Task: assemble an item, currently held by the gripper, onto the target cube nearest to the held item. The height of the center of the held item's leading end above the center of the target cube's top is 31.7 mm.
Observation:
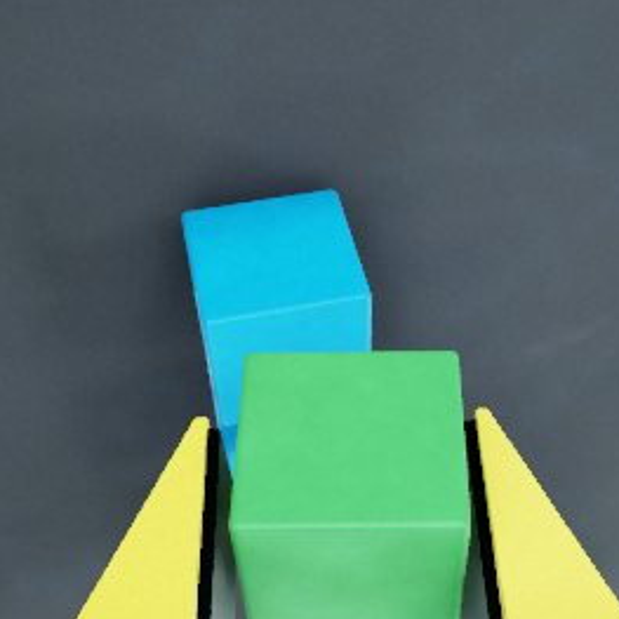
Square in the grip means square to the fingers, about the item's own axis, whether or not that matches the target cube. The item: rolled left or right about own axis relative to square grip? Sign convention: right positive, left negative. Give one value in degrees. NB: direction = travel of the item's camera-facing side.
0
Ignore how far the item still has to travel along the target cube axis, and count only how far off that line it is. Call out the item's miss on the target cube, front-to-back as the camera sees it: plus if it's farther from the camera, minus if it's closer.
-23.2 mm
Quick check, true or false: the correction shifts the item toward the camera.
False
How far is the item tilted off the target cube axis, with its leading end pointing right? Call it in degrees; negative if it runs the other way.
13
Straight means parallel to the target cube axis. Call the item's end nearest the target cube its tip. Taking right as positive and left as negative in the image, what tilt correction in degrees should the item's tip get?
-13°
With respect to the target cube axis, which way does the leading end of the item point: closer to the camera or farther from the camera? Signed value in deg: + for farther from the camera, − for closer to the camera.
3
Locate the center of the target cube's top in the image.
(292, 366)
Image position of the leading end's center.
(353, 415)
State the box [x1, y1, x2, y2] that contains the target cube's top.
[201, 295, 373, 430]
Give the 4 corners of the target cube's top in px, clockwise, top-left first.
(201, 324), (373, 295), (371, 402), (220, 430)
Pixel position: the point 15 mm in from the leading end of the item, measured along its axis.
(352, 497)
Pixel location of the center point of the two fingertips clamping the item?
(352, 449)
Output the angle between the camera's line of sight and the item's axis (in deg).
51
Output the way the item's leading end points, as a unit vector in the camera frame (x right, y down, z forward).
[-0.01, -0.79, 0.61]
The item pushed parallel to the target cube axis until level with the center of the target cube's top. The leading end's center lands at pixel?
(310, 269)
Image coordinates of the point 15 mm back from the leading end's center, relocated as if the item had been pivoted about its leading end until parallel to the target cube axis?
(376, 496)
